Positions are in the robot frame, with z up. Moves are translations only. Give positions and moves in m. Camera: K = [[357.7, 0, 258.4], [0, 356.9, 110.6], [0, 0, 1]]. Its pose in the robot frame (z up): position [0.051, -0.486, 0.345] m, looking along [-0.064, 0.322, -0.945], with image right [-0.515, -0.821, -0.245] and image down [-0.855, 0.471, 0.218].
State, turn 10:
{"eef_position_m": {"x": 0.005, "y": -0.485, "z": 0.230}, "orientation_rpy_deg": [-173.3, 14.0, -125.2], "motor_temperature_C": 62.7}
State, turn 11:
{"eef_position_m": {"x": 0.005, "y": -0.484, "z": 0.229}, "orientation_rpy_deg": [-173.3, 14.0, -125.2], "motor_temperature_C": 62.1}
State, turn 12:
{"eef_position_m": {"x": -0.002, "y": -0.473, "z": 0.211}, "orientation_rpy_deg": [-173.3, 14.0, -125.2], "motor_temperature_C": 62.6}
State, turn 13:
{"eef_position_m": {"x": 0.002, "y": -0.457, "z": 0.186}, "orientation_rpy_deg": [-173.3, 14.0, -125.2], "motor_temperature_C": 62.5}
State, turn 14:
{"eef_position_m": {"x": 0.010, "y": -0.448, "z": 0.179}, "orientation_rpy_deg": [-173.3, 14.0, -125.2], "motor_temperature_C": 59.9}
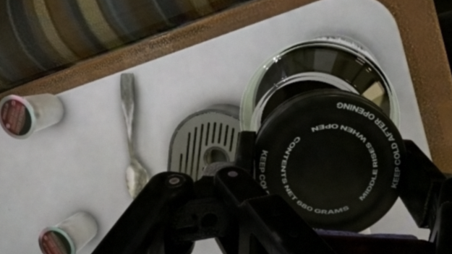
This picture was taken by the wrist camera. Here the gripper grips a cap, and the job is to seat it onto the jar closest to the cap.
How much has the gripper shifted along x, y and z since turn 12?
{"x": 0.012, "y": 0.025, "z": -0.032}
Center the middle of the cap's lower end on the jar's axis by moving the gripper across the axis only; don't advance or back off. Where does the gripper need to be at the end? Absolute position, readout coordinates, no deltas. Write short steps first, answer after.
Now at {"x": 0.010, "y": -0.448, "z": 0.179}
Move by {"x": 0.011, "y": 0.004, "z": 0.000}
x: 0.010 + 0.011 = 0.021
y: -0.448 + 0.004 = -0.444
z: 0.179 + 0.000 = 0.179
Final answer: {"x": 0.021, "y": -0.444, "z": 0.179}
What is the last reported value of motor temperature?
59.9 C
